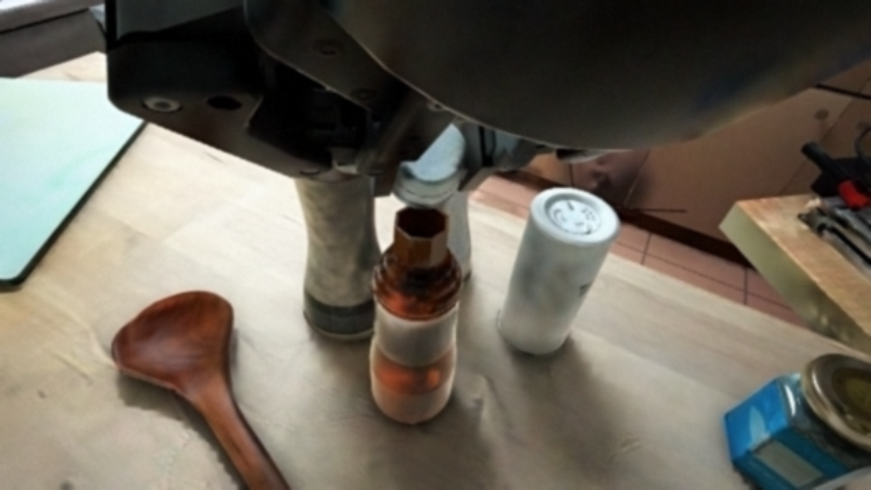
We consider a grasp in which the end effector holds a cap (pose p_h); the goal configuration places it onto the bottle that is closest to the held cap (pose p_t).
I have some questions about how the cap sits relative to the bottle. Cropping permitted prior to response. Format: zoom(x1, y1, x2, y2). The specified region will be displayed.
zoom(320, 110, 490, 280)
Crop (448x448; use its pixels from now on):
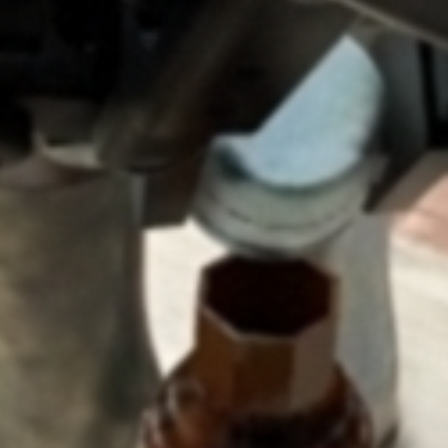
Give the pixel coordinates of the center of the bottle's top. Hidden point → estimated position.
(268, 292)
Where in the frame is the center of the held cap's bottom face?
(271, 170)
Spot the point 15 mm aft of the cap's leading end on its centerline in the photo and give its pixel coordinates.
(285, 121)
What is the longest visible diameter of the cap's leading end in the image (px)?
197
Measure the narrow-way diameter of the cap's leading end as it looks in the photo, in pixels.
175
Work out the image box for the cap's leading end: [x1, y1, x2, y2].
[172, 84, 367, 262]
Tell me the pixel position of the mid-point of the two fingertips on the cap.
(267, 154)
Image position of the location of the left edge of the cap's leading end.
(172, 158)
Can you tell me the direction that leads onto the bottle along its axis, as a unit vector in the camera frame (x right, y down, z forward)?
[-0.07, 0.70, 0.71]
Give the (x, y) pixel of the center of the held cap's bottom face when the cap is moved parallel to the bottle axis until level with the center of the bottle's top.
(264, 273)
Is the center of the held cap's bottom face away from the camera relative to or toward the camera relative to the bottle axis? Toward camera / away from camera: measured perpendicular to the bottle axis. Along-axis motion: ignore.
Away
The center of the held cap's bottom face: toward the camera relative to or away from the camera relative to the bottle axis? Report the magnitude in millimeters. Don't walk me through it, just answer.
4.3 mm away
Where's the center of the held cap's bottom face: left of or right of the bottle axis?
Left
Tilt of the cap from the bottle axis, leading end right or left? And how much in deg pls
5.7° left
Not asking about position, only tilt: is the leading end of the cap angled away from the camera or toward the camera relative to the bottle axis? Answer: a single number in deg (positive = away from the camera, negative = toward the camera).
26.5
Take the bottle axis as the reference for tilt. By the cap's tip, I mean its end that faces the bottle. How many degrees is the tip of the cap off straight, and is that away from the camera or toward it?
26.5°, away from the camera
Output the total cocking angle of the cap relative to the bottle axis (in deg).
27.1
